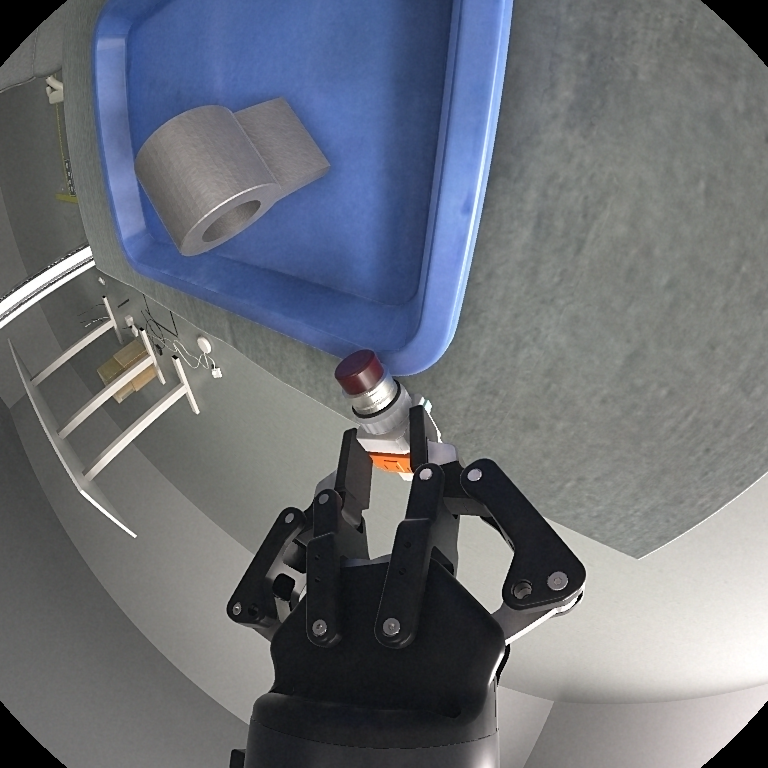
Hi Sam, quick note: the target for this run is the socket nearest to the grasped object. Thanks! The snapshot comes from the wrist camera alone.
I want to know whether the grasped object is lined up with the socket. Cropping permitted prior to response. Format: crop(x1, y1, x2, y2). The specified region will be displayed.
crop(120, 130, 530, 540)
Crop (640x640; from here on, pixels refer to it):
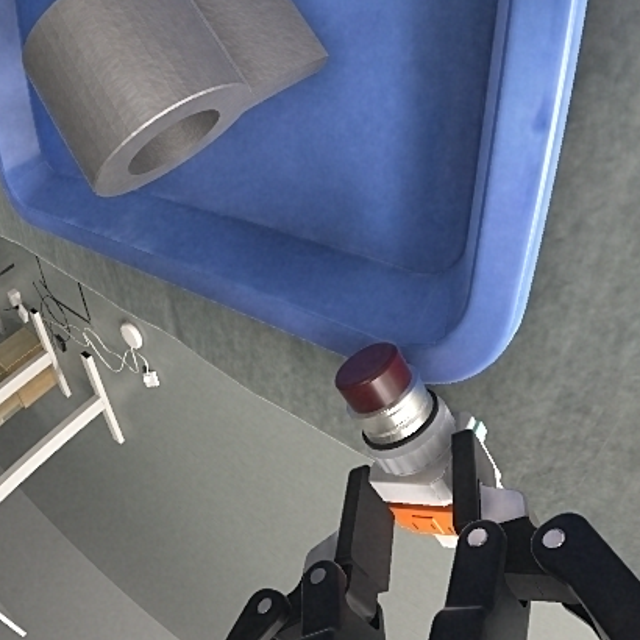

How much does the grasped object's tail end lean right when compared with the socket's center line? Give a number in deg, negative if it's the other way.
0

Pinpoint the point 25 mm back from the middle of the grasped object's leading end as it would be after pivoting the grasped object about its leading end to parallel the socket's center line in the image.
[408, 430]

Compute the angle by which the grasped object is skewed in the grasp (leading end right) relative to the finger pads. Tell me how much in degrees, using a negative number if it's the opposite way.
-1

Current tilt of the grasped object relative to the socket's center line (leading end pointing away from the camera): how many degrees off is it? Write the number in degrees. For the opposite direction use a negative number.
-11

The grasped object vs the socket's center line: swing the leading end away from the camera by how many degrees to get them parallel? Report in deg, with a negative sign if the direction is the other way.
+11

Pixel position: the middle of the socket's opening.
[173, 142]

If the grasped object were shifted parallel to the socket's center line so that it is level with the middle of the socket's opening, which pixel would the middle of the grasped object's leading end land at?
[207, 122]

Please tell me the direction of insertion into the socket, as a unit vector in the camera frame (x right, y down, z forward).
[-0.51, -0.79, -0.34]

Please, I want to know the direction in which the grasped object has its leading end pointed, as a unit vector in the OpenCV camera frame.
[-0.46, -0.73, -0.51]

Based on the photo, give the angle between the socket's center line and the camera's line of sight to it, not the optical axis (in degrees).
73

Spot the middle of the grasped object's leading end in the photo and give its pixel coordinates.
[363, 362]
